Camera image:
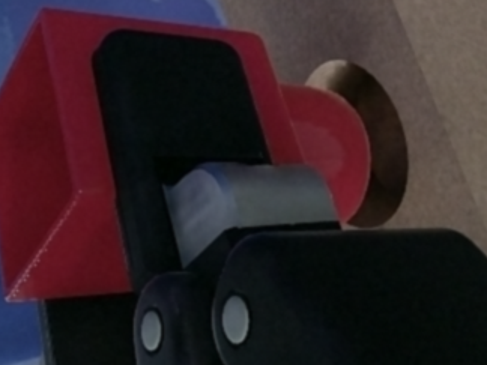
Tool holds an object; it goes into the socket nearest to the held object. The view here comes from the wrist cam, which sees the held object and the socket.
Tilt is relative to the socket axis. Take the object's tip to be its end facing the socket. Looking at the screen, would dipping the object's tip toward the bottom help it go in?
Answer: No
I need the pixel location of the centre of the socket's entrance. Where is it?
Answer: (348, 144)
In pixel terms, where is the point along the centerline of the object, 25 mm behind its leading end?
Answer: (215, 159)
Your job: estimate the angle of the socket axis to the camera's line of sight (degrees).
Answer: 52
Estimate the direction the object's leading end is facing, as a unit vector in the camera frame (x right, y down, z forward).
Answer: [0.80, 0.06, 0.60]
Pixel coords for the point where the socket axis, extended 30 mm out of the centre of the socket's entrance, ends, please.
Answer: (209, 181)
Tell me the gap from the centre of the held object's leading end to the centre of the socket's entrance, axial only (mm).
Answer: 4.1
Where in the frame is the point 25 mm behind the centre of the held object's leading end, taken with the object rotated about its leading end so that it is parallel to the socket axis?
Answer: (217, 194)
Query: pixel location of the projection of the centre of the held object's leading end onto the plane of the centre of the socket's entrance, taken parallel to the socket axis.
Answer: (351, 157)
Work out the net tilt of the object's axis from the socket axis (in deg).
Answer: 13
